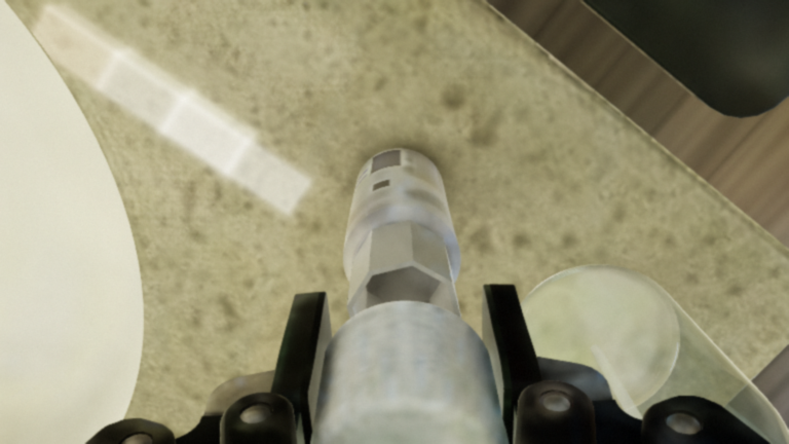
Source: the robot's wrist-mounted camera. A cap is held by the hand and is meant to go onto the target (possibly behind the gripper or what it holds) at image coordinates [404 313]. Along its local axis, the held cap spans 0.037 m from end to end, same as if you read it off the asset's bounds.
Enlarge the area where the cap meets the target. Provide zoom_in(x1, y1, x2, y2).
zoom_in(230, 104, 570, 444)
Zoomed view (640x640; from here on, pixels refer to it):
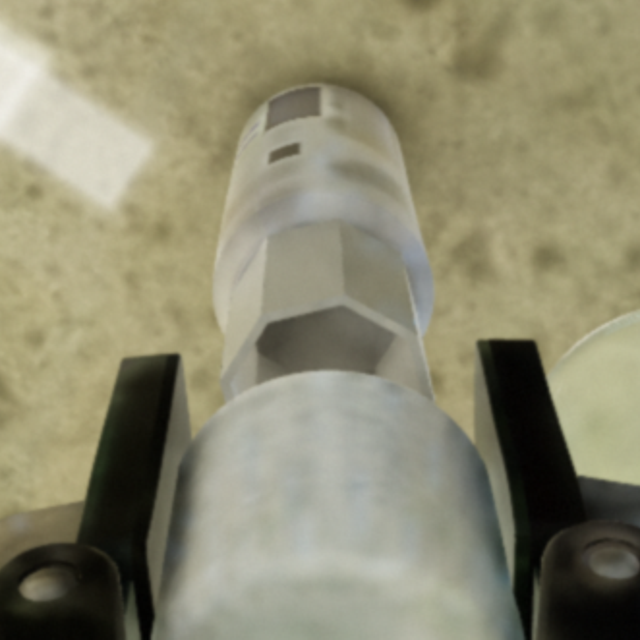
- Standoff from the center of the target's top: 35.0 mm
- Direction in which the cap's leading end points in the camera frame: [0.02, -0.34, 0.94]
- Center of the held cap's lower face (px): (332, 501)
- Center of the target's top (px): (328, 395)
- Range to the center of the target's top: 18.6 cm
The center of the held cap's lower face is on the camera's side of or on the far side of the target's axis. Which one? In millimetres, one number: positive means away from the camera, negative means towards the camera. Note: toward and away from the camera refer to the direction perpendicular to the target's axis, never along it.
-3.9
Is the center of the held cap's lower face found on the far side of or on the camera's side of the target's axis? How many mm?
3.9 mm to the camera's side
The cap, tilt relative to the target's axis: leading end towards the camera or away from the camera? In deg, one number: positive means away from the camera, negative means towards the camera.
-1.1
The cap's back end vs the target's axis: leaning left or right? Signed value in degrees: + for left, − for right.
1.2
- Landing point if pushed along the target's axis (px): (327, 369)
